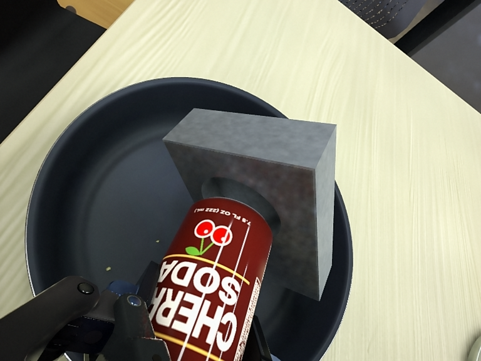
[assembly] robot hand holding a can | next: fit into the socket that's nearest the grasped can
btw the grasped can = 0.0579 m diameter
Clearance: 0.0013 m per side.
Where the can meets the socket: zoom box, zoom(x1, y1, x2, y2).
zoom(100, 101, 360, 361)
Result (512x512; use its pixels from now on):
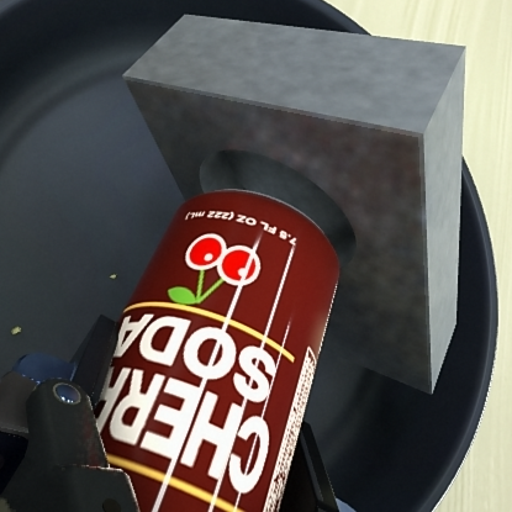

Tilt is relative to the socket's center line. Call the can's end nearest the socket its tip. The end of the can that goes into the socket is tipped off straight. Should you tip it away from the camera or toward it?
toward

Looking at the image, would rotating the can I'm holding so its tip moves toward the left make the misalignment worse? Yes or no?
Yes

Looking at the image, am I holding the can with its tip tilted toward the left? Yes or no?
Yes

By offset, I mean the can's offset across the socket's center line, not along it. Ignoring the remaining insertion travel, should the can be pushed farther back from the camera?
No.

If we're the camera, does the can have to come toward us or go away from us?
toward us
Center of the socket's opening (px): [274, 214]
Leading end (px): [259, 237]
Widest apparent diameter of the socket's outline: 177 px
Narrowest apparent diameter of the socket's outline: 86 px
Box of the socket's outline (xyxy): [199, 149, 356, 269]
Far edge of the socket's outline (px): [254, 245]
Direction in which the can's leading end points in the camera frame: [0.29, -0.71, 0.64]
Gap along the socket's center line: 9.2 mm
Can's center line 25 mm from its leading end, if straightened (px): [220, 299]
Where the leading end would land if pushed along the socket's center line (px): [272, 217]
